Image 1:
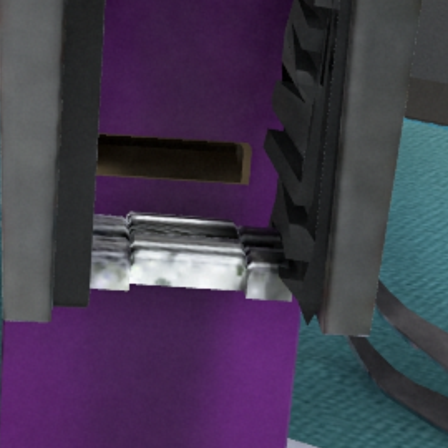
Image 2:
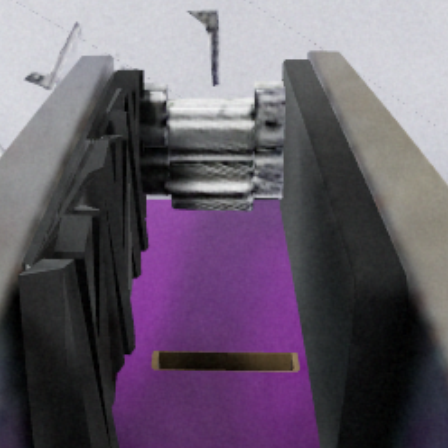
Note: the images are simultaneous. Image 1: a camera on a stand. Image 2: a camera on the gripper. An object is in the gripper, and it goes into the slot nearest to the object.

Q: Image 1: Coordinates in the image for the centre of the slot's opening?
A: (152, 157)
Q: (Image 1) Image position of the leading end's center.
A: (179, 226)
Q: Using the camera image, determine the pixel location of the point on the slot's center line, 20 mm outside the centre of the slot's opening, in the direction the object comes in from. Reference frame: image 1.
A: (155, 228)
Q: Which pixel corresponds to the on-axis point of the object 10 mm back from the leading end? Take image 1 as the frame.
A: (184, 258)
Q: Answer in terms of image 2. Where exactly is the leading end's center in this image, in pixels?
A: (212, 208)
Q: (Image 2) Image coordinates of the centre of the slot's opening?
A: (225, 361)
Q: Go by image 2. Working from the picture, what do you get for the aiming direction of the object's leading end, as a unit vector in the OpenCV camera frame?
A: [0.03, 0.88, 0.48]
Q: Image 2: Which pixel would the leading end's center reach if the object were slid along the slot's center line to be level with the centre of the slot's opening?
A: (210, 369)
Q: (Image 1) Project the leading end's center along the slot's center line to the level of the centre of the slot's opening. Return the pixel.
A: (173, 141)
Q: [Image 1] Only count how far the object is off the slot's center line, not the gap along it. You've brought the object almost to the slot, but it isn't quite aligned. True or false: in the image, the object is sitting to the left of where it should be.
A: False
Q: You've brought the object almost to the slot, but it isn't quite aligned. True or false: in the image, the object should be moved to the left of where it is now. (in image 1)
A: True
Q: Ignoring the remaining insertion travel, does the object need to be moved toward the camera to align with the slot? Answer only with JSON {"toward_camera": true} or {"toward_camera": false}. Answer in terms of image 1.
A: {"toward_camera": false}
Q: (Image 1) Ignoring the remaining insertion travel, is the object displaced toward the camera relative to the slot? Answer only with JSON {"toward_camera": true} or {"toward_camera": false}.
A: {"toward_camera": true}
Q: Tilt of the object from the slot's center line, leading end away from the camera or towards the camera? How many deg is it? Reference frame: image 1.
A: 5.6° away
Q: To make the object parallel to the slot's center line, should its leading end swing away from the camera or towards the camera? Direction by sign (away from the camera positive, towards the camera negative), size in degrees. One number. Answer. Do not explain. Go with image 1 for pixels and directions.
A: -5.6
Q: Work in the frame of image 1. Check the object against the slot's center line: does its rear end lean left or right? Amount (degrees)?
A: 1.6° right
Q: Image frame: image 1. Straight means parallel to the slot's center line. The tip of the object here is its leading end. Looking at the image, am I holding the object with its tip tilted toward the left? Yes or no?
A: Yes
